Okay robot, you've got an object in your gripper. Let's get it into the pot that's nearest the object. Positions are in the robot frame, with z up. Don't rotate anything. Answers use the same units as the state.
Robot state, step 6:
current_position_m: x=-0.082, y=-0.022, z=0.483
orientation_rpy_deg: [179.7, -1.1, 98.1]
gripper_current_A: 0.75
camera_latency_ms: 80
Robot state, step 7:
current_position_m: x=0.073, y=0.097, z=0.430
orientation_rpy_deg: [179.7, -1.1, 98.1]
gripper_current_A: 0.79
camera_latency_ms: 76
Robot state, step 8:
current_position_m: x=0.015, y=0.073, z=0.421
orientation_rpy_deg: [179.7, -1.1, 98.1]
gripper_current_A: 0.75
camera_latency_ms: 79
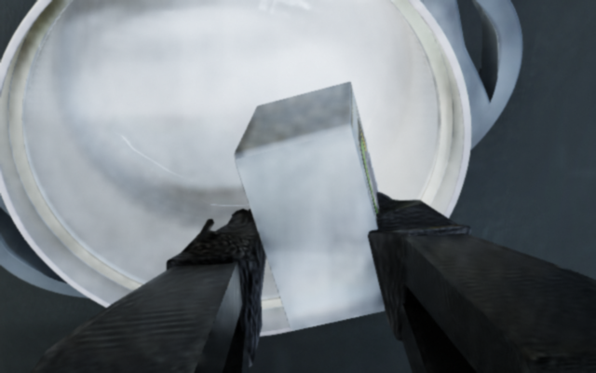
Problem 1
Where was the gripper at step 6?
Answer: x=-0.082, y=-0.022, z=0.483

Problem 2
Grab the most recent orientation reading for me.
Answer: [179.7, -1.1, 98.1]
